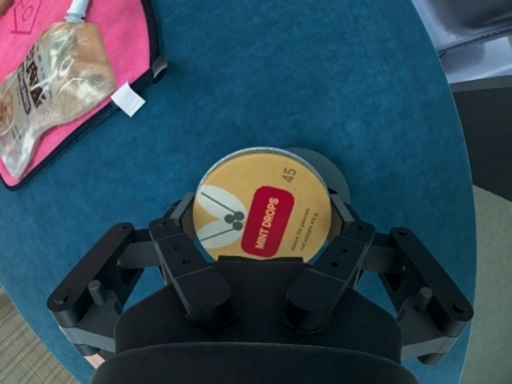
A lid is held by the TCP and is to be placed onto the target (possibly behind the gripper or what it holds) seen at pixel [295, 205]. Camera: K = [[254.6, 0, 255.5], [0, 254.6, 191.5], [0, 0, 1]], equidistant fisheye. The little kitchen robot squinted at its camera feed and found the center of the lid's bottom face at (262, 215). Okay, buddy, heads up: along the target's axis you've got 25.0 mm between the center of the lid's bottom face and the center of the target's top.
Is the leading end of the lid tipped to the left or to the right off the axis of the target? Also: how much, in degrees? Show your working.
Leading end at (262, 215)
10 mm back along its center line: (261, 224)
If it were straight, that would be at (260, 222)
The difference has a component of 1.4 px to the right
At about 1.91 px/mm, that's 1.4 / 1.91 = 0.7 mm
Its rear end leans asin(0.7 / 10) = 4° that way, so its leading end points to the left
Answer: 4° left
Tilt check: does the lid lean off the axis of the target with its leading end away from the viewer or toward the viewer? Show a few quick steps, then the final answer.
Leading end at (262, 215)
10 mm back along its center line: (261, 224)
If it were straight, that would be at (260, 222)
The difference has a component of 1.7 px away from the viewer
At about 1.76 px/mm, that's 1.7 / 1.76 = 1.0 mm
Its rear end leans asin(1.0 / 10) = 6° that way, so its leading end points toward the viewer
Answer: Toward
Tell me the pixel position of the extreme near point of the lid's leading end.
(263, 146)
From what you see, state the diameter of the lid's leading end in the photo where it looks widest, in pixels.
137
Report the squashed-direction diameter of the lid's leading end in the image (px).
123
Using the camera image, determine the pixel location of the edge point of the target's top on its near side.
(298, 148)
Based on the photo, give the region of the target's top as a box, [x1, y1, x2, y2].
[239, 149, 350, 255]
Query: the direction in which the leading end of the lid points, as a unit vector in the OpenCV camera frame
[0.03, -0.36, 0.93]
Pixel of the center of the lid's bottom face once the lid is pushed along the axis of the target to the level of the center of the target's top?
(265, 201)
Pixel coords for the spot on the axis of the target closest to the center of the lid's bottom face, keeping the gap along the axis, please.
(297, 220)
